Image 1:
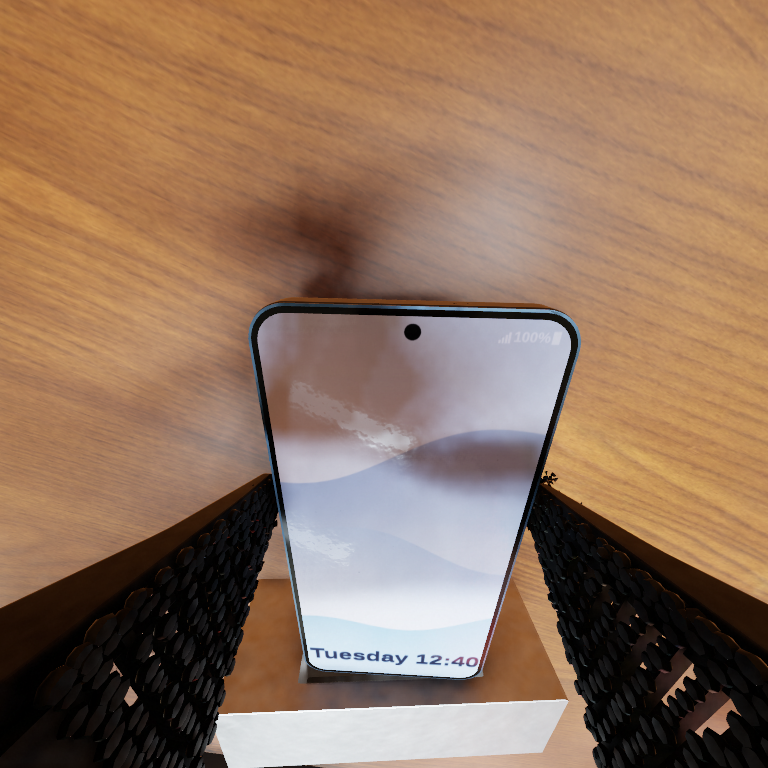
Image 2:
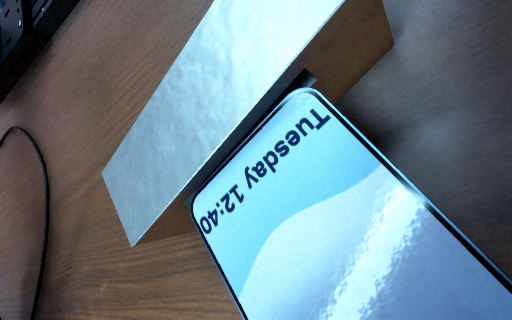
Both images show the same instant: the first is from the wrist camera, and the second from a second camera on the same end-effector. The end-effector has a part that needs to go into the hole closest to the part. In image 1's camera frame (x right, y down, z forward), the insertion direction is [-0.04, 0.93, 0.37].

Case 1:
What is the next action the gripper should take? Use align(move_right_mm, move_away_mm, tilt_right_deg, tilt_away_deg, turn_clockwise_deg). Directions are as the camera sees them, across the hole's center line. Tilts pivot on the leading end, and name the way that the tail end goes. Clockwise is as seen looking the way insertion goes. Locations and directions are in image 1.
align(-0.3, 1.6, 1, 2, -5)

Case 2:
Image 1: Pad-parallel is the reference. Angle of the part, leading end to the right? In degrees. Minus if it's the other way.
-0.5

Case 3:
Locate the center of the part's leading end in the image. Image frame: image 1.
[391, 664]

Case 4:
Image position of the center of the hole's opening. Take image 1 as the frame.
[391, 661]

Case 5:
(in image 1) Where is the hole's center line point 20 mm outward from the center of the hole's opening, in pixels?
[393, 634]

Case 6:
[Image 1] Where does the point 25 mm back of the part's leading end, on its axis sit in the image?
[393, 633]

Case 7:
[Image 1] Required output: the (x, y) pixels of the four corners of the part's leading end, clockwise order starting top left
[320, 649], [464, 658], [468, 681], [315, 671]

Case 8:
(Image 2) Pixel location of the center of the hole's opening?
[244, 147]

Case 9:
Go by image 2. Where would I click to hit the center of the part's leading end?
[242, 148]

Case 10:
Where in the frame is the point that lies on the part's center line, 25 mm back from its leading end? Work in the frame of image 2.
[275, 194]

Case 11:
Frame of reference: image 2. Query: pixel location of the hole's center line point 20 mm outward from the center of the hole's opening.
[270, 183]

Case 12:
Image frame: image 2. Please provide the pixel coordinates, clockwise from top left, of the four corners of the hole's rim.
[304, 67], [318, 78], [202, 202], [181, 205]

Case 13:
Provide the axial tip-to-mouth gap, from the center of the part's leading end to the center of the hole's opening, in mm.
1

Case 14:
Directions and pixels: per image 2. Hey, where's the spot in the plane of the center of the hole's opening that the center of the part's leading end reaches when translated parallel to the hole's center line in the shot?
[242, 146]

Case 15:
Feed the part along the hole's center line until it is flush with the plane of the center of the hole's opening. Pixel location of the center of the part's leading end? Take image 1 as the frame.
[391, 665]
